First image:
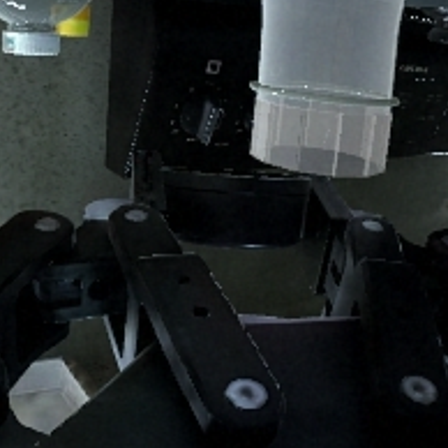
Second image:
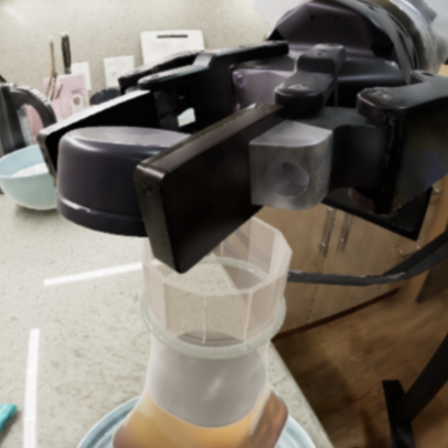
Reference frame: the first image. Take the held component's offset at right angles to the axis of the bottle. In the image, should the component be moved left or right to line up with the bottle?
Right
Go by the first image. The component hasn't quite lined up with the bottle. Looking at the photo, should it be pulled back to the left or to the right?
It should be pulled back to the right.
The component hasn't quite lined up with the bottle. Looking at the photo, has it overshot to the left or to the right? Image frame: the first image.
It has overshot to the left.
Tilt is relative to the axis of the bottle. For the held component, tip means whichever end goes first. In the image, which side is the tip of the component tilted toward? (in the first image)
Left
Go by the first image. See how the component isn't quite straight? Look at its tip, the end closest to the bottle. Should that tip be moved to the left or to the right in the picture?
Right
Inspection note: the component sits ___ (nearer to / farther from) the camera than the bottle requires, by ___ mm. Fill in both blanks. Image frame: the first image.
Farther from, 1.4 mm
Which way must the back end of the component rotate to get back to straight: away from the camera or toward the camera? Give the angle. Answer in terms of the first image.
Away from the camera, 11°
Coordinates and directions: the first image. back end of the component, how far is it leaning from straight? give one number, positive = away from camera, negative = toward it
-11°
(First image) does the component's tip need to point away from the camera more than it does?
no
